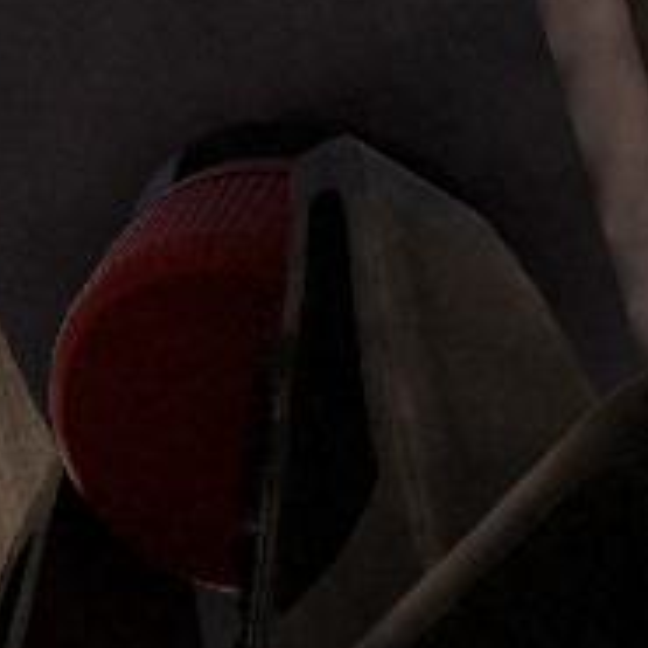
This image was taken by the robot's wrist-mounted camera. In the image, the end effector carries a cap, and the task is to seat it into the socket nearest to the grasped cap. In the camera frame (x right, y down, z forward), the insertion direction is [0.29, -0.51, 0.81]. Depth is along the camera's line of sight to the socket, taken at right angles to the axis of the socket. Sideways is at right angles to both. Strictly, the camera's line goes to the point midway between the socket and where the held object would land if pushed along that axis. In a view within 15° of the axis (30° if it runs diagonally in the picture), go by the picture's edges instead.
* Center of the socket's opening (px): (326, 314)
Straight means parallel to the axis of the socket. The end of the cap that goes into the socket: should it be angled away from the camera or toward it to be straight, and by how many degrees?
Toward the camera, 12°
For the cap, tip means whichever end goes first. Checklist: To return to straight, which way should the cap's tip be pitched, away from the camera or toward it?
The tip should be pitched 12° toward the camera.
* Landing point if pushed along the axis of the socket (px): (306, 304)
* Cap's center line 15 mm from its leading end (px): (239, 423)
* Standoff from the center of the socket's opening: 5.0 mm
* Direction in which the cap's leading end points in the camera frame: [0.18, -0.38, 0.91]
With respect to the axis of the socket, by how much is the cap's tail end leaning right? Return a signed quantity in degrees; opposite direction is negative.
1
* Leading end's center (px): (286, 337)
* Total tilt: 12°
